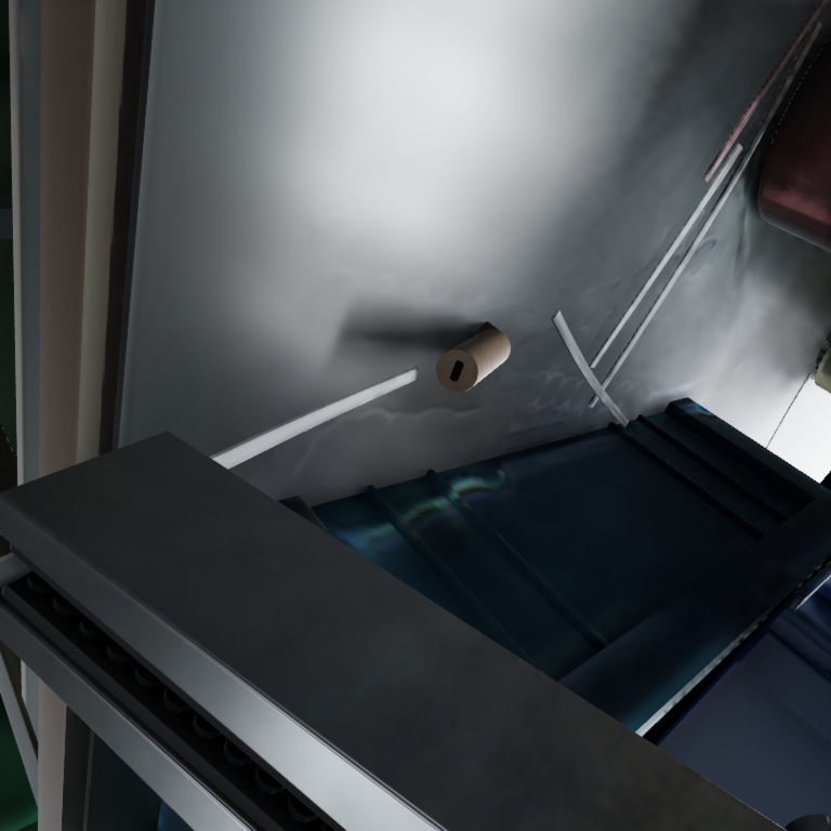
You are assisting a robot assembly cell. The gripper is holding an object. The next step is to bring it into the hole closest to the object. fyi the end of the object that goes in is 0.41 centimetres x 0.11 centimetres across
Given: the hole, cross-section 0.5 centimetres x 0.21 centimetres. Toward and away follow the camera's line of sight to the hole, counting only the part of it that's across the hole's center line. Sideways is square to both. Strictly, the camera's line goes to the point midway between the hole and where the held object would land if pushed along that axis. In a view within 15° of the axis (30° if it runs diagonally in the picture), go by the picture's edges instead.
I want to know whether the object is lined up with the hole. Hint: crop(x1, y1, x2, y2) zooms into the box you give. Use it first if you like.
crop(340, 300, 490, 450)
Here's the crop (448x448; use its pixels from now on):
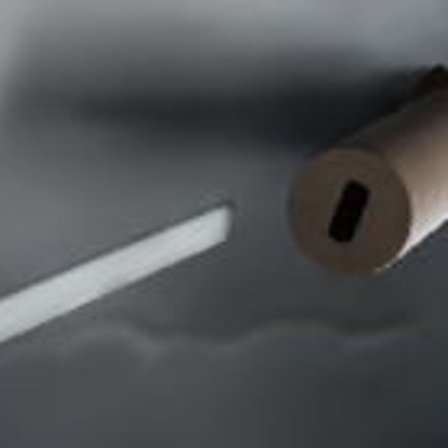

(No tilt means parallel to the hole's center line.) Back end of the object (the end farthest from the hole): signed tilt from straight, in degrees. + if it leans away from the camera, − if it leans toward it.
4°

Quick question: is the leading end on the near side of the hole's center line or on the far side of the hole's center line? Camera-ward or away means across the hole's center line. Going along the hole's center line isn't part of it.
Far side
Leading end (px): [224, 220]
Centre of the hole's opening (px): [348, 212]
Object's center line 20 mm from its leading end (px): [108, 278]
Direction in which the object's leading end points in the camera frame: [0.40, -0.25, 0.88]
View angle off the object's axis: 27°
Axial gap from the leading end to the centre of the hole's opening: 1 mm
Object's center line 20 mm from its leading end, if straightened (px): [126, 275]
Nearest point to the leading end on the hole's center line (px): [344, 215]
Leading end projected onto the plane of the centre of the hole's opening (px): [229, 217]
